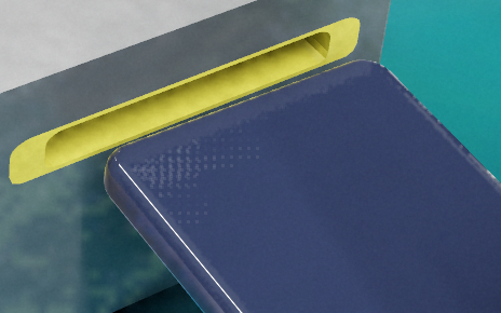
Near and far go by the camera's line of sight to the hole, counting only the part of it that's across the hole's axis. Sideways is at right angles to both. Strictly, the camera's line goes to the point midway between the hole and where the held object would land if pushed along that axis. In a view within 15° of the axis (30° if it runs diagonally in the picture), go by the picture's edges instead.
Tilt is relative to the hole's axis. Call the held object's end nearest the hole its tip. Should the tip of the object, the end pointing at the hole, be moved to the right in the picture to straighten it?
No
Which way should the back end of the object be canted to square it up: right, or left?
It should be canted right.
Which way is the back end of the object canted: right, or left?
It's canted left.
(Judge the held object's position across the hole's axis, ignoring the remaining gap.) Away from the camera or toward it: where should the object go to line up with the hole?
Toward it
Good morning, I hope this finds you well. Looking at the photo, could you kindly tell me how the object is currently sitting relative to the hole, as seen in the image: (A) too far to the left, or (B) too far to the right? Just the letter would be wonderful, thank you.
B
